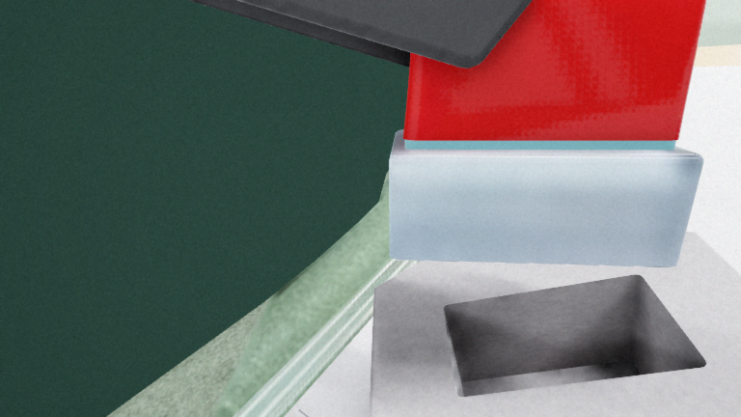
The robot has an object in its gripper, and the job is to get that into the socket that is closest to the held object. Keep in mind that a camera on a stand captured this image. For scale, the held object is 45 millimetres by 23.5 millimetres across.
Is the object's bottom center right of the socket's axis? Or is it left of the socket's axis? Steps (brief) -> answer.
Bottom at [513, 235], socket at [555, 331]
Gap along the axis ≈ 30.1 mm
Pushed straight in, it lands at [525, 341]
Its miss has a component of 30.8 px left
Scale that way ≈ 4.83 px/mm
Offset = 30.8 / 4.83 = 6.4 mm
Answer: left

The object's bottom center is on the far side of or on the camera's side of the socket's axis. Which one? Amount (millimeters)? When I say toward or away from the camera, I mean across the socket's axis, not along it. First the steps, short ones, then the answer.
Bottom at [513, 235], socket at [555, 331]
Gap along the axis ≈ 30.1 mm
Pushed straight in, it lands at [525, 341]
Its miss has a component of 11.9 px towards the camera
Scale that way ≈ 3.64 px/mm
Offset = 11.9 / 3.64 = 3.3 mm
Answer: 3.3 mm to the camera's side

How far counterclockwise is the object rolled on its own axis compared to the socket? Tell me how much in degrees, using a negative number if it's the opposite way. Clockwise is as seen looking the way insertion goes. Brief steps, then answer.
Across its bottom, its midline runs from [392, 232] to [642, 237]
Matched to the socket, that would run from [392, 234] to [640, 236]
So it's rolled about 2° clockwise
Answer: -2

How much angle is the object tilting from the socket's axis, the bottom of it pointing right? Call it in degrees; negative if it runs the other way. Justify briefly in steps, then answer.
Bottom at [513, 235]
30 mm back along its center line: [532, 64]
If it were straight, that would be at [497, 76]
The difference has a component of 35.5 px right
At about 6.9 px/mm, that's 35.5 / 6.9 = 5.1 mm
Its rear end leans asin(5.1 / 30) = 10° that way, so its bottom points left
Answer: -10

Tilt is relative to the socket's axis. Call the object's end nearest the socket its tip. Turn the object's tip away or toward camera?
away

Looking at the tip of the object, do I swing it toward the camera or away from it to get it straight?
Away

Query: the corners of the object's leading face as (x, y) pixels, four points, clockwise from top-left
[395, 211], [613, 214], [681, 268], [389, 260]

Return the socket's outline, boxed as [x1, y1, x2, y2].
[442, 273, 710, 397]
